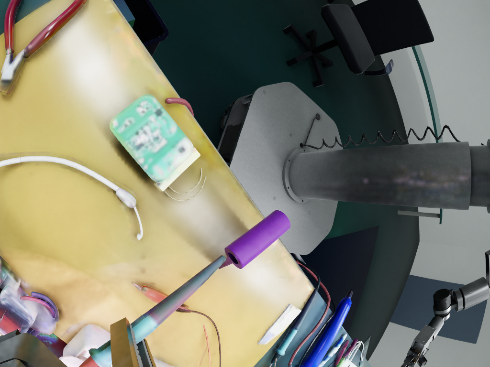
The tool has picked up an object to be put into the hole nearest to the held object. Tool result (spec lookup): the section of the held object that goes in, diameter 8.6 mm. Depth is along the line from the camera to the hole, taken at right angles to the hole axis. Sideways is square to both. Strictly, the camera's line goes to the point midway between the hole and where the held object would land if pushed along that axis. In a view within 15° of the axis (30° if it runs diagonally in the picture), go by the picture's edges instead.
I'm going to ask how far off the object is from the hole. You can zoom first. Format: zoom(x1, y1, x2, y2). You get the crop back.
zoom(180, 220, 280, 320)
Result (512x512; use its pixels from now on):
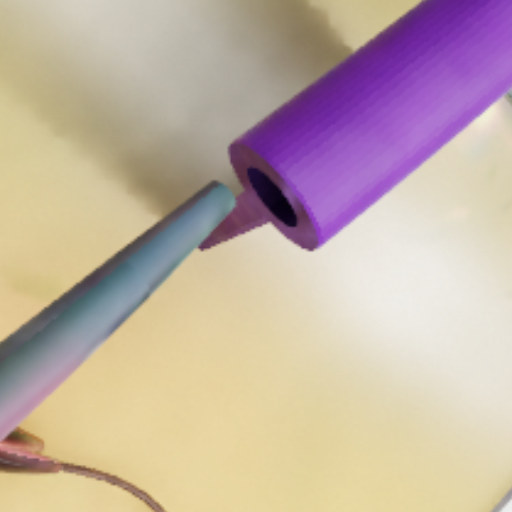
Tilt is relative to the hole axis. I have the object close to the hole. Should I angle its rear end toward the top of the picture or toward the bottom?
Top
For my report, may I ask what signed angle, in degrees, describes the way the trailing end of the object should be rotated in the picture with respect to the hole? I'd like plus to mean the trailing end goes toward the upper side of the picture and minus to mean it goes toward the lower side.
+5°
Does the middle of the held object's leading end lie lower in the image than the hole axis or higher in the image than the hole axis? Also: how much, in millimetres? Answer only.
higher, 4.7 mm
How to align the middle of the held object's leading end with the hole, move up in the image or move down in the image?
down
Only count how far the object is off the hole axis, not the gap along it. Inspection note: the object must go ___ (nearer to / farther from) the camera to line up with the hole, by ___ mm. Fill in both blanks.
Nearer to, 5.6 mm
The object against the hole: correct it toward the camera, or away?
toward the camera
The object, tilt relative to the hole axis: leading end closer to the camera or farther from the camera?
farther
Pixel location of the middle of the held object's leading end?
(222, 194)
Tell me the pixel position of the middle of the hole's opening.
(272, 197)
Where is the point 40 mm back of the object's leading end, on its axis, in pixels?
(25, 367)
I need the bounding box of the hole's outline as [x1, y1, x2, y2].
[247, 166, 297, 227]
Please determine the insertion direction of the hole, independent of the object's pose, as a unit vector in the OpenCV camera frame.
[0.74, -0.45, 0.50]
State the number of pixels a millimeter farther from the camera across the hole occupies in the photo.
2.0
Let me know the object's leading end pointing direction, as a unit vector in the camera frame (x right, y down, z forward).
[0.59, -0.40, 0.71]
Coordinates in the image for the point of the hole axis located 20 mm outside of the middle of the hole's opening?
(162, 279)
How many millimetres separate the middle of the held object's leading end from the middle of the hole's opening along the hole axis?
4.1 mm
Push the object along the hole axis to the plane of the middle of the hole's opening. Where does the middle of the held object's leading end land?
(243, 178)
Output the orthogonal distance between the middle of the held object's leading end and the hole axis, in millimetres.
7.3 mm
